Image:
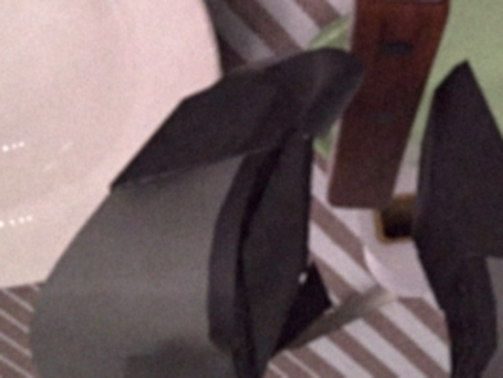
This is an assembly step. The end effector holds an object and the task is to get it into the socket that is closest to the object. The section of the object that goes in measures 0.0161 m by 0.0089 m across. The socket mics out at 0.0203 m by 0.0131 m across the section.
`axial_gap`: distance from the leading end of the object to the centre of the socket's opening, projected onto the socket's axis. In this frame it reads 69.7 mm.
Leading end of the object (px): x=357, y=193
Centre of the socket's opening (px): x=410, y=217
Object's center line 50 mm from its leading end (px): x=374, y=117
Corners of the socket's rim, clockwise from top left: x=378, y=200, x=436, y=194, x=442, y=233, x=382, y=240
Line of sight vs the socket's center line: 17°
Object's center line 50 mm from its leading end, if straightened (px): x=340, y=105
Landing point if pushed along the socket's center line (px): x=372, y=265
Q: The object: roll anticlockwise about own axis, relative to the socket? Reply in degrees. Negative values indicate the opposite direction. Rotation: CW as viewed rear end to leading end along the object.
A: -6
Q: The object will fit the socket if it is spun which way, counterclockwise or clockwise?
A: counterclockwise
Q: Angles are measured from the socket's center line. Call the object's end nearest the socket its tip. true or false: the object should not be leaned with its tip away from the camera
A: true
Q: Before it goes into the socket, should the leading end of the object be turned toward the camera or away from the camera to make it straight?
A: toward
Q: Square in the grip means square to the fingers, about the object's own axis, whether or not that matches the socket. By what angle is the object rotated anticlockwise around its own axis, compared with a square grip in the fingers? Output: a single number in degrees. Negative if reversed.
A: +2
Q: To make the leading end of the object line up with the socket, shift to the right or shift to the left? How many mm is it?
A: Right, 14.3 mm
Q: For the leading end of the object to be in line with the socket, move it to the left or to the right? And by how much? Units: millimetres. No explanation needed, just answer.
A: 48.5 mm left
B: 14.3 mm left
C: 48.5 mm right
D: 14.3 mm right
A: D
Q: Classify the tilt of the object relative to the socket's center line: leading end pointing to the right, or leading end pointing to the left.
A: Left
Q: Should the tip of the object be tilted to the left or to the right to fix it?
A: The tip should be tilted to the right.
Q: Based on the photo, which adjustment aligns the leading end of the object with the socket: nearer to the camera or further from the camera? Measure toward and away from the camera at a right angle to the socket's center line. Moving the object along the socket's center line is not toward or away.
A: Further
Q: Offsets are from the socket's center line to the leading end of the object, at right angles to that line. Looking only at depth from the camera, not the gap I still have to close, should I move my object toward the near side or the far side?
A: Toward the far side.
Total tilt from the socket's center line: 8°
